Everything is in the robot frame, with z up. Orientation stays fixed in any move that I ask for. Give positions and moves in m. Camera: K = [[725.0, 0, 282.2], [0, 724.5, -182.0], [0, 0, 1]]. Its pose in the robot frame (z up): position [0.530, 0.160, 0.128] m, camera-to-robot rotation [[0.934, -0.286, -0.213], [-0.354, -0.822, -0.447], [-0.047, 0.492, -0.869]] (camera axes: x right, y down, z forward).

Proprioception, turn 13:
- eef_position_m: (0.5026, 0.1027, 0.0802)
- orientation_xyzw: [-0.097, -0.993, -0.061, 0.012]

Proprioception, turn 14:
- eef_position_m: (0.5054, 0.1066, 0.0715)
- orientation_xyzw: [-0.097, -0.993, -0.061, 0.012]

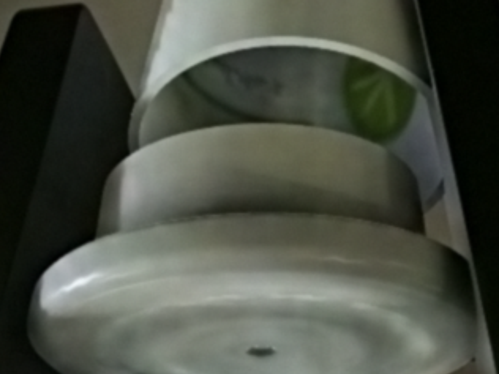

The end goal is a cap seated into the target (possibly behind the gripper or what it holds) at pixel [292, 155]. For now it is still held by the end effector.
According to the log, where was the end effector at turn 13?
(0.5026, 0.1027, 0.0802)
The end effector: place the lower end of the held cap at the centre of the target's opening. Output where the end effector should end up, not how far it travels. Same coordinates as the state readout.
(0.5084, 0.1074, 0.0681)
